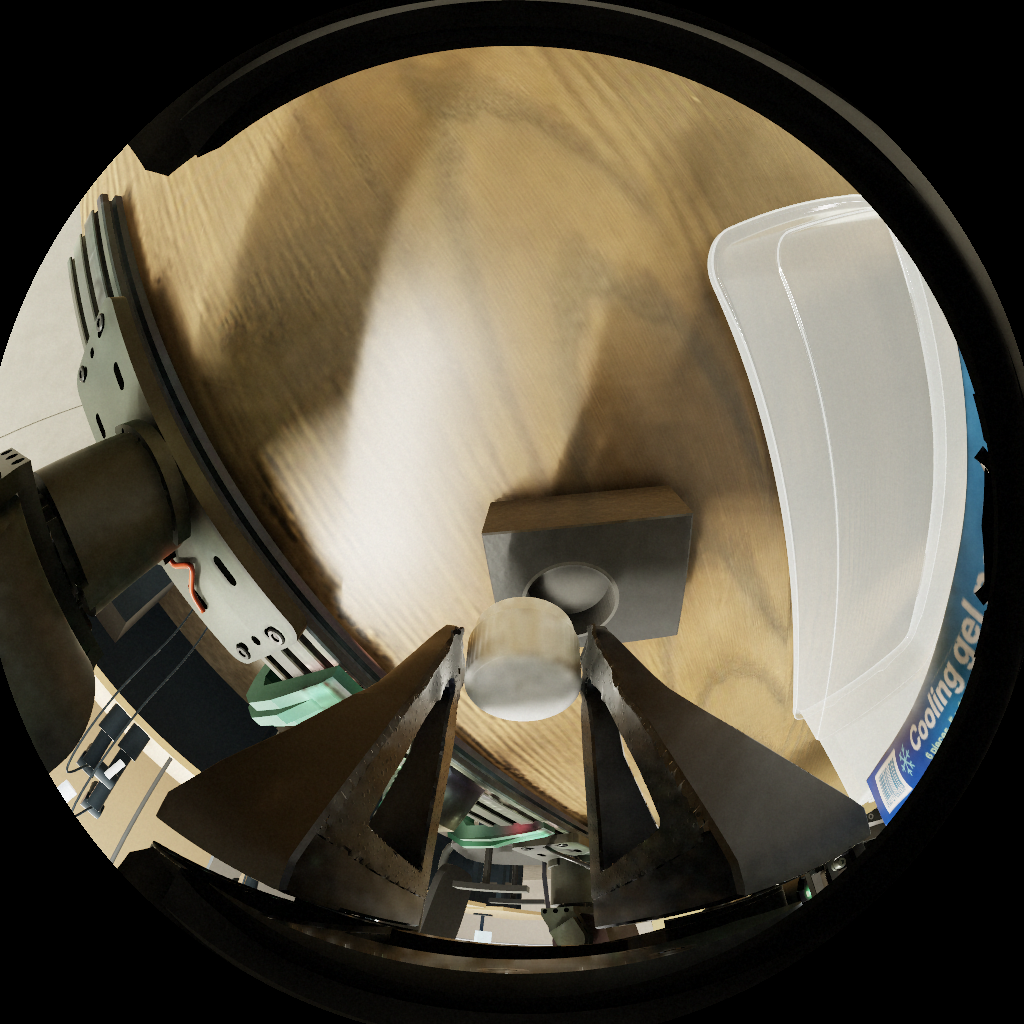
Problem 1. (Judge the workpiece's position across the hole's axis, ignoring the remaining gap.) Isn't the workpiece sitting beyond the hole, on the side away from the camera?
No
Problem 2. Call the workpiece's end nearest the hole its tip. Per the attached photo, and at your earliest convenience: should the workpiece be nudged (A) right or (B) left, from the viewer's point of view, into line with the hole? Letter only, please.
A
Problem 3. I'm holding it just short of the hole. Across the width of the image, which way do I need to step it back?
To the right.
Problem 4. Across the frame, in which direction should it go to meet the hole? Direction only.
right
